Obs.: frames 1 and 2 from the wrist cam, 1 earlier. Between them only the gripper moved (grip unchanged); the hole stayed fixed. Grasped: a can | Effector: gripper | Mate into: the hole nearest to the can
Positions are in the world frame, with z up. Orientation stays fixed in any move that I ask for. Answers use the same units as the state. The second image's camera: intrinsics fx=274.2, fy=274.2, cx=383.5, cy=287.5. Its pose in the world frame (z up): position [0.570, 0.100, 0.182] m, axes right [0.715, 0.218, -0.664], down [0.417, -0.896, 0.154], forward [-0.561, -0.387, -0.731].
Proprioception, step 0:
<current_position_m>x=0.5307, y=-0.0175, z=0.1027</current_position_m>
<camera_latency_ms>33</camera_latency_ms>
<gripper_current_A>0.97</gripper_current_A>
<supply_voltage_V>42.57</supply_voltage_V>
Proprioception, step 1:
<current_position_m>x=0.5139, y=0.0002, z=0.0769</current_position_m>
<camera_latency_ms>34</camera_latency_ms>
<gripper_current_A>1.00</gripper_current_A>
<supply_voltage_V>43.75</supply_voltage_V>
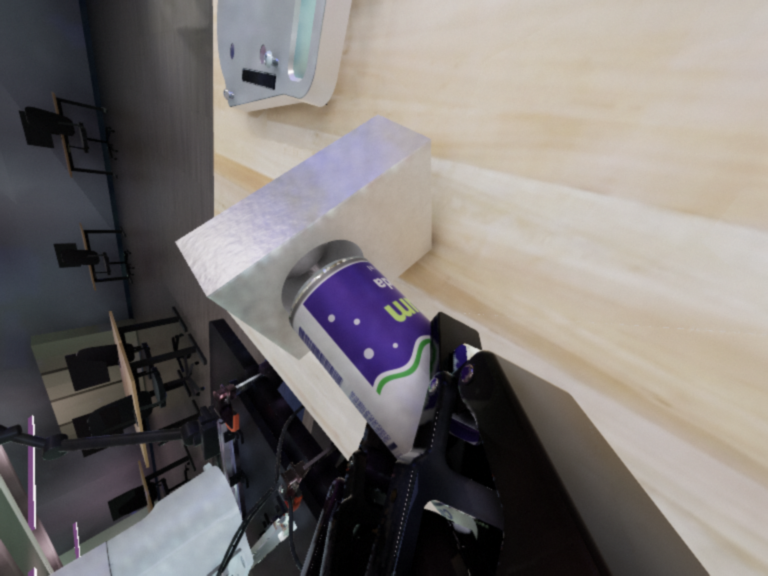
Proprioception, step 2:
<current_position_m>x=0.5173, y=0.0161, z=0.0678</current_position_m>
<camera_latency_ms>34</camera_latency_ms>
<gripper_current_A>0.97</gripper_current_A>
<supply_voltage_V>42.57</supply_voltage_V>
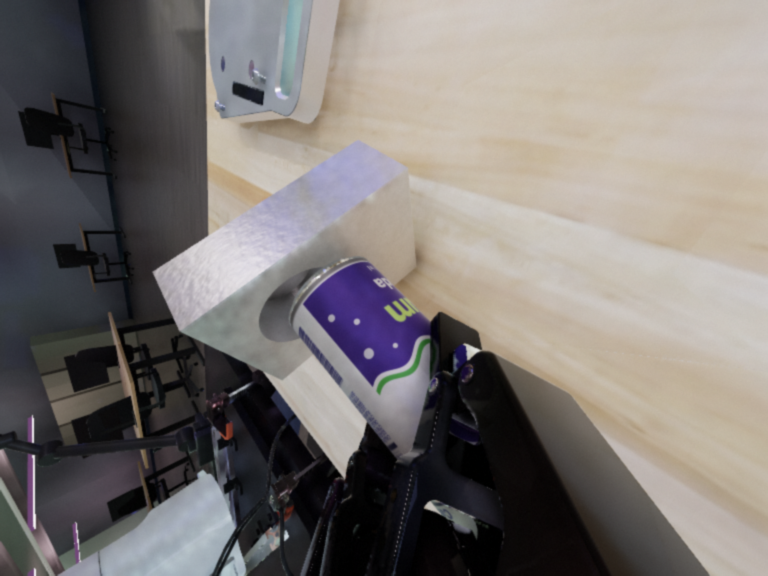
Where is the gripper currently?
x=0.5173, y=0.0161, z=0.0678

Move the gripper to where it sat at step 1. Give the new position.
x=0.5139, y=0.0002, z=0.0769

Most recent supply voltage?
42.57 V

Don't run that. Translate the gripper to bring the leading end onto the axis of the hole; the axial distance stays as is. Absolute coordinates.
x=0.5138, y=-0.0006, z=0.0726
